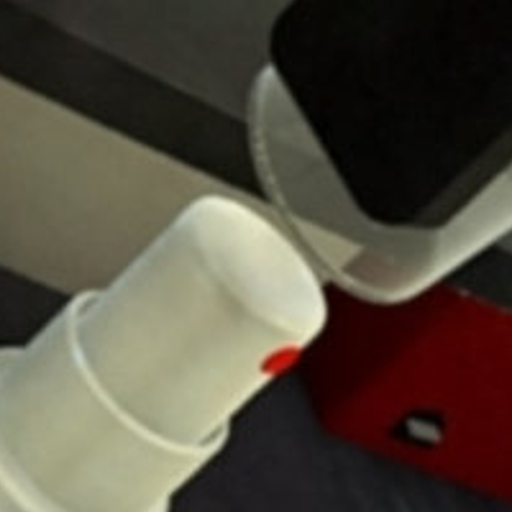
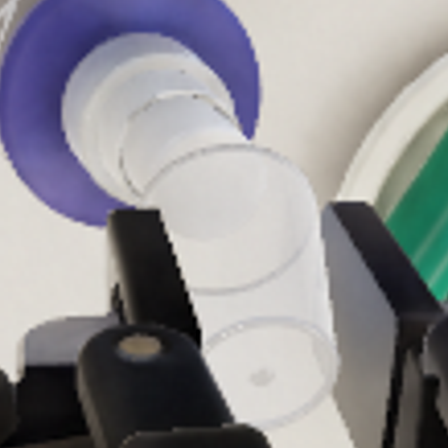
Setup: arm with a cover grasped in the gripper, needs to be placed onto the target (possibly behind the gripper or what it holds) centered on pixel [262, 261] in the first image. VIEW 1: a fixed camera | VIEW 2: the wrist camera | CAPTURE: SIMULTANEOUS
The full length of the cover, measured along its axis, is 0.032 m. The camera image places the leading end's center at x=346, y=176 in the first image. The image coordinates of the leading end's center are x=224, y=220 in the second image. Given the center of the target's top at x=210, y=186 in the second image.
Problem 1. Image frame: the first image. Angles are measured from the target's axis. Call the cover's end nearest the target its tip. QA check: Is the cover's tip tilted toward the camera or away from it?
The tip is tilted 14° away from the camera.
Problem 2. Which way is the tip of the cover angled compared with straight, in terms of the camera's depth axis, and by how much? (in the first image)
Away from the camera, 14°
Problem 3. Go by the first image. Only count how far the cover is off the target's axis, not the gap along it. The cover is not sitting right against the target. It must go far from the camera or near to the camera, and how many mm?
Far from the camera, by 1.8 mm.
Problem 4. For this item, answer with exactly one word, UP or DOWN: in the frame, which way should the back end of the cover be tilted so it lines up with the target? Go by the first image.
UP
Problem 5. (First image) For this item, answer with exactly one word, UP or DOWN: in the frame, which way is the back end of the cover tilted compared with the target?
DOWN
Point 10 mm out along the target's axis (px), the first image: x=330, y=194
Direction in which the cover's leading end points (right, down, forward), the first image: [-0.73, 0.48, 0.49]
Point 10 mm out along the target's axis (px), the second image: x=230, y=208
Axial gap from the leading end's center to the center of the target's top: 13.1 mm
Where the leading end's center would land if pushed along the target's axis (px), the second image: x=199, y=191
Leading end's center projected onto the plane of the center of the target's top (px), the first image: x=255, y=264
